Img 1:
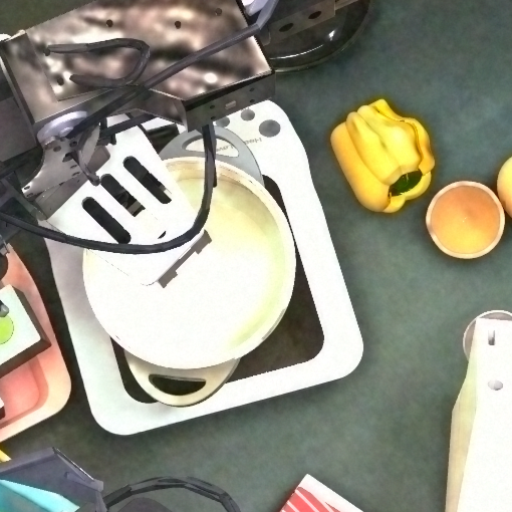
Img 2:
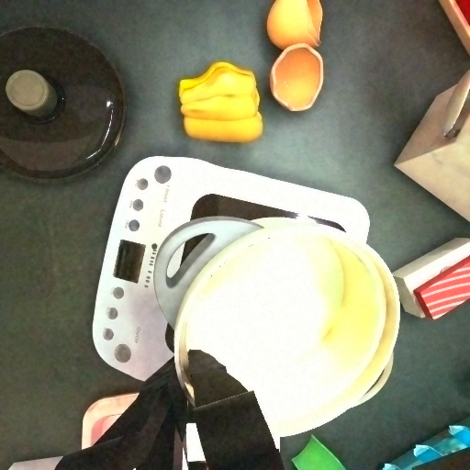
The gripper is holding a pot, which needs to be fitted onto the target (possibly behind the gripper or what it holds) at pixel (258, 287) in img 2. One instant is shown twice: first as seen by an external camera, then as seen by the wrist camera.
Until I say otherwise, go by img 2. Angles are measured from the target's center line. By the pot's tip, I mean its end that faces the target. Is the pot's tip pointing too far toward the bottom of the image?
No
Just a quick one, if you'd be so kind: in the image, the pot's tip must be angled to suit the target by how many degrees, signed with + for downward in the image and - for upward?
+14.0°
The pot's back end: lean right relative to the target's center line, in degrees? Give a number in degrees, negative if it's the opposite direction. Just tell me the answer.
5.7
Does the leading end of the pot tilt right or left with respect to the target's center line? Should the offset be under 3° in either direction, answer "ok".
left
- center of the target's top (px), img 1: (202, 285)
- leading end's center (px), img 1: (203, 274)
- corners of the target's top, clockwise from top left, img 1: (32, 203), (300, 133), (374, 369), (100, 443)
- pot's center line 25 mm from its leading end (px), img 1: (196, 269)
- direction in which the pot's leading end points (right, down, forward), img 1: [0.13, 0.13, 0.98]
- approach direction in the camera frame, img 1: [-0.03, 0.33, 0.94]
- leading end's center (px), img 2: (261, 291)
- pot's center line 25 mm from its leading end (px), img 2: (274, 310)
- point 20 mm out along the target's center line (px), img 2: (264, 293)
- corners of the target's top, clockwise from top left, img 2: (180, 154), (376, 201), (331, 411), (131, 380)
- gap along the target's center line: 15.6 mm
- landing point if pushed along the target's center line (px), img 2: (257, 286)
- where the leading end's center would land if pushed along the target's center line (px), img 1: (203, 283)
